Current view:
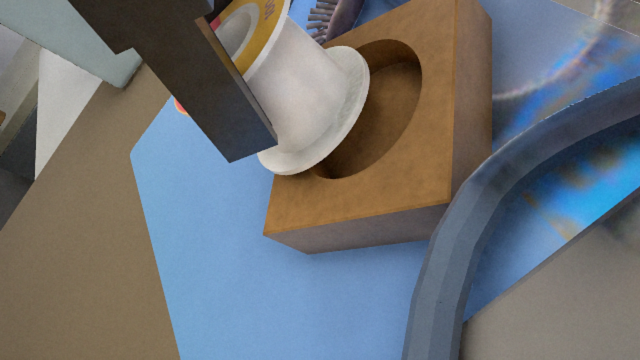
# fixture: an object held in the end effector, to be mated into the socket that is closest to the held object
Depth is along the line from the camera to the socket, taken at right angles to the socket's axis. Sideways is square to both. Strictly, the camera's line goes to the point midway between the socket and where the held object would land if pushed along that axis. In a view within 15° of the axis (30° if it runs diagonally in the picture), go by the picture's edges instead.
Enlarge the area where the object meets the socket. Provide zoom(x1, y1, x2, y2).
zoom(190, 0, 510, 320)
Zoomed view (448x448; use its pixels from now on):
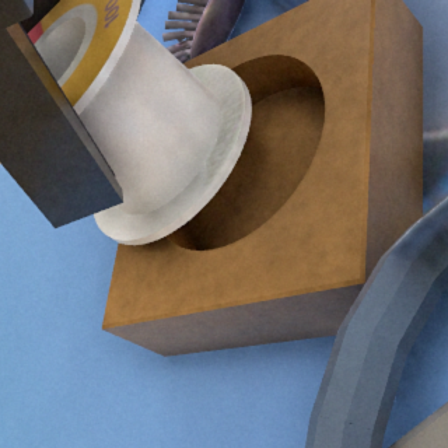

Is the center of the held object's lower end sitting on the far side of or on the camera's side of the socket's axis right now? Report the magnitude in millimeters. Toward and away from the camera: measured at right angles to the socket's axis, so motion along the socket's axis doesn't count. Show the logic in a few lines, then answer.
Leading end at (169, 154), socket at (230, 150)
Gap along the axis ≈ 3.3 mm
Pushed straight in, it lands at (178, 161)
Its miss has a component of 35.4 px away from the camera
Scale that way ≈ 2.48 px/mm
Offset = 35.4 / 2.48 = 14.3 mm
Answer: 14.3 mm to the far side

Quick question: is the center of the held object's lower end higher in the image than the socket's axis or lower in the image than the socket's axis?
Lower

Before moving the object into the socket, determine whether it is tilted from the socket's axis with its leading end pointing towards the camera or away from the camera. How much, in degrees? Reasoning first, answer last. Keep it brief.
If it were straight, the object would be seen about 56° from end-on
It's seen about 59° from end-on
Its back end leans 59 - 56 = 3° away from the camera, so its leading end points towards the camera
Answer: 3° towards

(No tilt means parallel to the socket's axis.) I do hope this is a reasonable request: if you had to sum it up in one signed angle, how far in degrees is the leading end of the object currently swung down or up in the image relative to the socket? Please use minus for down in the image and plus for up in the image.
-3°

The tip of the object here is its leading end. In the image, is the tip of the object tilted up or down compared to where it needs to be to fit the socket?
down

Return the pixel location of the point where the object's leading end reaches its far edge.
(132, 125)

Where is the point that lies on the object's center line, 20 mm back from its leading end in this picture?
(111, 107)

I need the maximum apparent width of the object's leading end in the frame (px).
206

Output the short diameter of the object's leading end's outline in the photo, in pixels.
107

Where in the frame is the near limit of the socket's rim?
(293, 192)

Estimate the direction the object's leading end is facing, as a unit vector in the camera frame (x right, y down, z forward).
[0.66, 0.45, 0.60]

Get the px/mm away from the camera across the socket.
2.7

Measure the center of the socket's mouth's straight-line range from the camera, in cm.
16.6 cm
